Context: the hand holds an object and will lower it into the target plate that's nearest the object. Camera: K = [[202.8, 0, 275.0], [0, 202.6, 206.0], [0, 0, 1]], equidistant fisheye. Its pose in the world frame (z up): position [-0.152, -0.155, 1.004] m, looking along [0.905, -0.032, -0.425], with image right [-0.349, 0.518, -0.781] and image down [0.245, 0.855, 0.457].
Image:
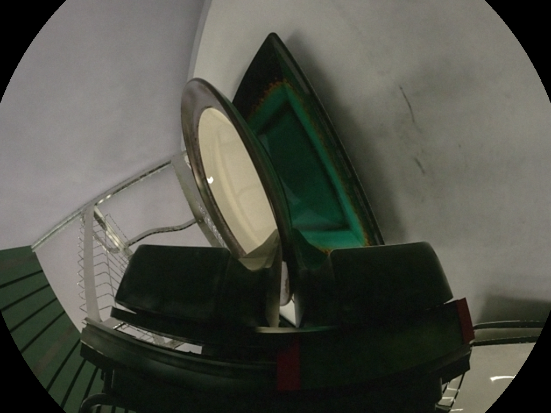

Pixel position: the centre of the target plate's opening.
x=278, y=190
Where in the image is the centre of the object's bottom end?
x=246, y=189
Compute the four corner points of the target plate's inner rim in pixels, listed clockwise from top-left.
x=278, y=49, x=385, y=281, x=278, y=255, x=220, y=143
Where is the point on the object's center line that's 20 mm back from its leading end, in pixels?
x=228, y=197
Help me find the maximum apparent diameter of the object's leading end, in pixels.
147
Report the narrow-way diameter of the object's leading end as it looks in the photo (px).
54
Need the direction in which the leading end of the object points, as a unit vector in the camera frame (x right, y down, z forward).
[0.82, -0.40, 0.42]
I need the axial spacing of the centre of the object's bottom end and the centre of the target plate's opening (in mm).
28.6
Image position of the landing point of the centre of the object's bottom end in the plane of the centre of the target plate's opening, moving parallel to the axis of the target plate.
x=269, y=177
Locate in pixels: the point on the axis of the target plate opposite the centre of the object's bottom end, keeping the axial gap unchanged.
x=256, y=202
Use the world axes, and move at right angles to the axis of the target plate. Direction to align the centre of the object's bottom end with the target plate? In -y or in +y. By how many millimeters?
16.9 mm +y
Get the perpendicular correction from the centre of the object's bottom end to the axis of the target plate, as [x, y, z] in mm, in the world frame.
[-3.6, 16.9, 0.0]
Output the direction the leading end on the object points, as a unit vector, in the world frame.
[0.00, 0.07, -1.00]
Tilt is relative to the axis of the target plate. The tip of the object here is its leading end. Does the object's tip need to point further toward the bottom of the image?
No
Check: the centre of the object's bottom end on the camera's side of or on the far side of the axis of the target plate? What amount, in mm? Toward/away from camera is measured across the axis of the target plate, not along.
6.0 mm to the far side
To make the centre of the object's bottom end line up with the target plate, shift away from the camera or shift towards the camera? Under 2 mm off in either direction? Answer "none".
Towards
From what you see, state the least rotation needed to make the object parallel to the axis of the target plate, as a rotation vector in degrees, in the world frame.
[-4, 0, 0]
